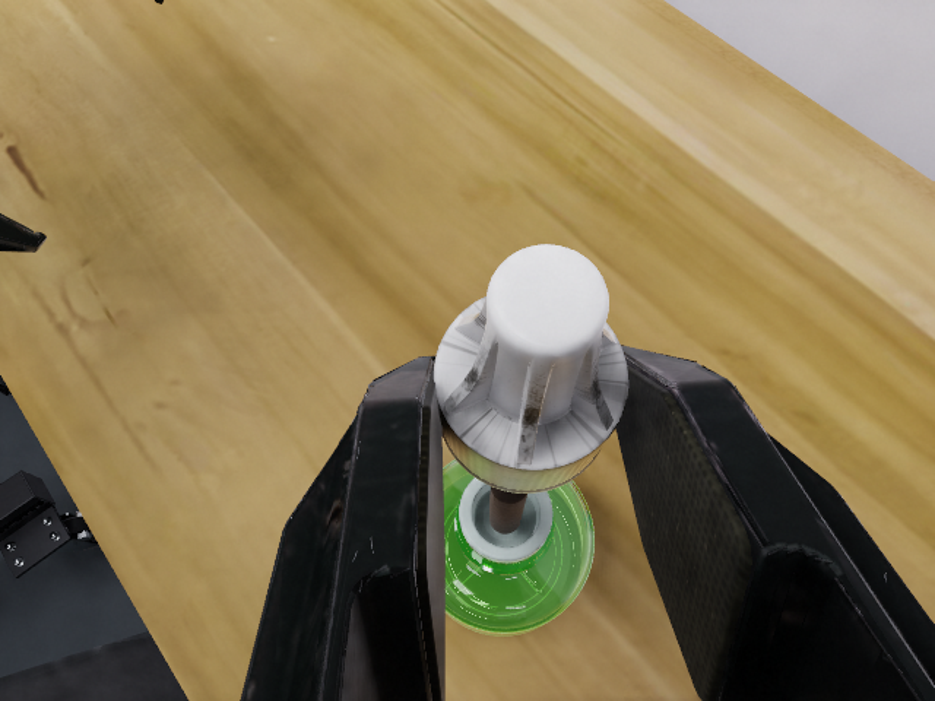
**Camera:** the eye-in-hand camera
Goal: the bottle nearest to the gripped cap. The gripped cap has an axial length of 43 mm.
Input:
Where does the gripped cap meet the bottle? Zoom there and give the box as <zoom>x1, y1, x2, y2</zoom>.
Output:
<zoom>410, 310, 650, 550</zoom>
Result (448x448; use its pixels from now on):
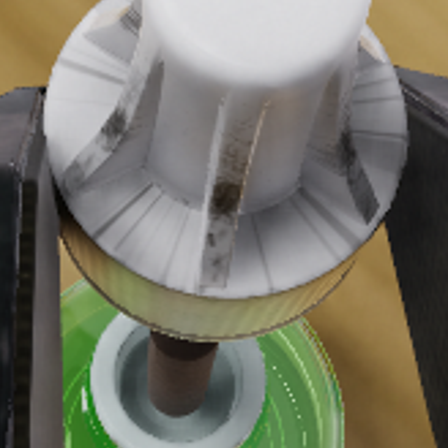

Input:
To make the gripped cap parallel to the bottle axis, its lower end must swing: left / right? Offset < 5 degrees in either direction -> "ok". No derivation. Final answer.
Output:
ok

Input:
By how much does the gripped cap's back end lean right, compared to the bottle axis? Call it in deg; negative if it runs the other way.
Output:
1

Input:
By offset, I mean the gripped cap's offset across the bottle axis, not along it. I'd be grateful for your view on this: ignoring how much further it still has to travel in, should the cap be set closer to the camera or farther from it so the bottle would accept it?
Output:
closer

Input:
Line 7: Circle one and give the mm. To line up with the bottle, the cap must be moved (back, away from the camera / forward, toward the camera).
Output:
Forward, toward the camera, 9 mm

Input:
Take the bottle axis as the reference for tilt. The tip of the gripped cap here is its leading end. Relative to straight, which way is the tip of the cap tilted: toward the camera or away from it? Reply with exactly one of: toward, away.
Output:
away

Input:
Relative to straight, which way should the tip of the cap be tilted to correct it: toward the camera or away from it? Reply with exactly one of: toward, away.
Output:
toward
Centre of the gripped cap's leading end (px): [210, 181]
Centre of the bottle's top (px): [185, 324]
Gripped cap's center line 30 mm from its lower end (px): [239, 54]
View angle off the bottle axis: 14 degrees
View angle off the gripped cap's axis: 17 degrees
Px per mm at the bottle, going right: 10.4

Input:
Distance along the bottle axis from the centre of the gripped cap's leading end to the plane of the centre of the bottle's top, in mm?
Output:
Can't tell exactly from nearly end-on: probably 7 to 21 mm. A look from the side would help.
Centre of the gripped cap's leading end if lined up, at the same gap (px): [192, 283]
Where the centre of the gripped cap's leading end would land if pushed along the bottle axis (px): [202, 232]
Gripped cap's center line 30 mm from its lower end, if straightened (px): [234, 25]
